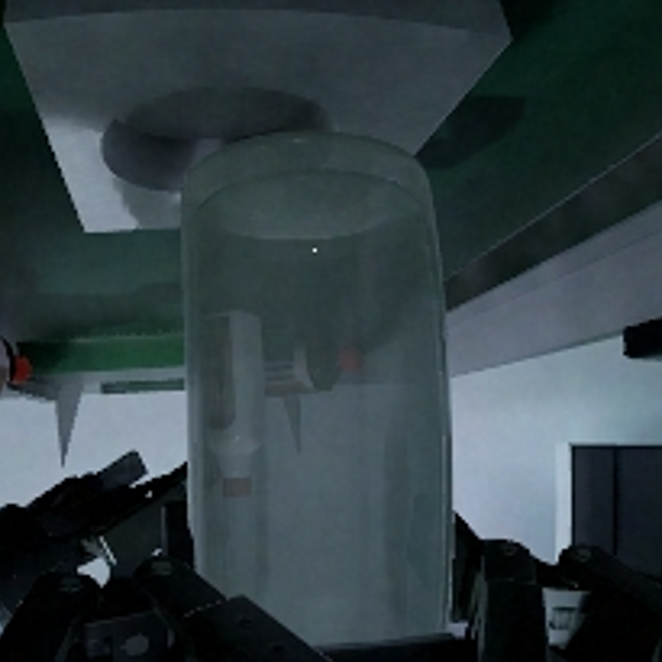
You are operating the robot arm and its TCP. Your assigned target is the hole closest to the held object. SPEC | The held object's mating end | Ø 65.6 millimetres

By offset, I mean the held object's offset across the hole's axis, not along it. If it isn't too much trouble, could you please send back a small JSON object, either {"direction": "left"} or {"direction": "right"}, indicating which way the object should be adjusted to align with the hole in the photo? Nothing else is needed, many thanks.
{"direction": "left"}

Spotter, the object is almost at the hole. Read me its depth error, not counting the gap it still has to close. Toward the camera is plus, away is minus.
+4 mm

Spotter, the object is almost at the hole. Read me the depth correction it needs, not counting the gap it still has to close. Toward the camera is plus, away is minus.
-4 mm
